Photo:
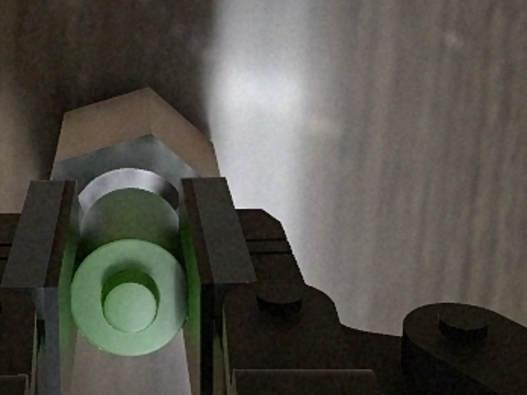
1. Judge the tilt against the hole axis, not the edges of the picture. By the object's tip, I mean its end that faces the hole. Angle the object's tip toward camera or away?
toward

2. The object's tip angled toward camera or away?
away
